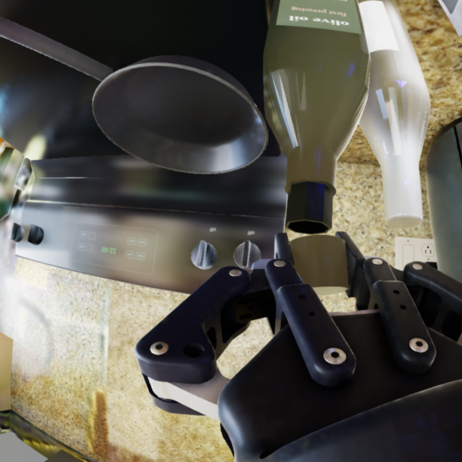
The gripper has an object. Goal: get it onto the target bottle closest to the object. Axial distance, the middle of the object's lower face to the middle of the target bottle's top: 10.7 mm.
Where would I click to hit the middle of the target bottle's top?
(307, 227)
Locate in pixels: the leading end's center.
(315, 244)
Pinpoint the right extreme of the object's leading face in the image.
(344, 242)
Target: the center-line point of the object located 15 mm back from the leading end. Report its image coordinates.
(316, 271)
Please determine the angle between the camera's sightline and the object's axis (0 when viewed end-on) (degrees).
73
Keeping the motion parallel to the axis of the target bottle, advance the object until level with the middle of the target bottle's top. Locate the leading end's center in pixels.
(316, 225)
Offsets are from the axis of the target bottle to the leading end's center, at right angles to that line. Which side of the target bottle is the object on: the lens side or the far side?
the lens side
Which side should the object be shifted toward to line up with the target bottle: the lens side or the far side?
the far side
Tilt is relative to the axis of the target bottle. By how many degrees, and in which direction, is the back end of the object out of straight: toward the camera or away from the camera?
2°, toward the camera
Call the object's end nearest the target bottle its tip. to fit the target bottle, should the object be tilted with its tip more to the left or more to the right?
right
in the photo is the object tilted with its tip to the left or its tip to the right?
left
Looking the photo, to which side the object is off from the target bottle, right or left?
Right
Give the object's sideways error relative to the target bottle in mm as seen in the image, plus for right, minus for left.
+4.6 mm
